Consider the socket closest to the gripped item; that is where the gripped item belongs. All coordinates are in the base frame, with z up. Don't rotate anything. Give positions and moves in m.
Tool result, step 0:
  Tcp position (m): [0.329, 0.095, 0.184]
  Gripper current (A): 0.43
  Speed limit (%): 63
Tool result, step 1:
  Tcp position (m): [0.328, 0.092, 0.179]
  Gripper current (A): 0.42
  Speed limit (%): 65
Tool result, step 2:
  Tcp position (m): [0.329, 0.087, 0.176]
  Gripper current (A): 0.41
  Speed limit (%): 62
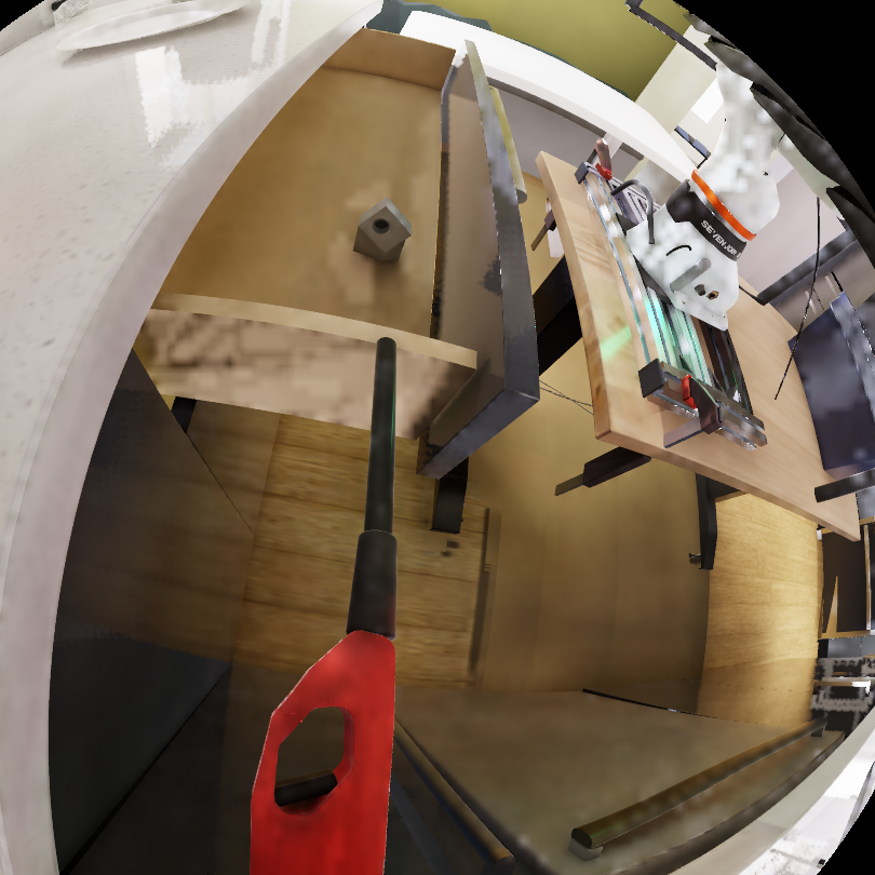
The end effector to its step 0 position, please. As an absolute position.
[0.329, 0.095, 0.184]
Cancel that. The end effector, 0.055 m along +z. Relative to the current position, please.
[0.000, 0.000, 0.055]
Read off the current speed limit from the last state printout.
62%
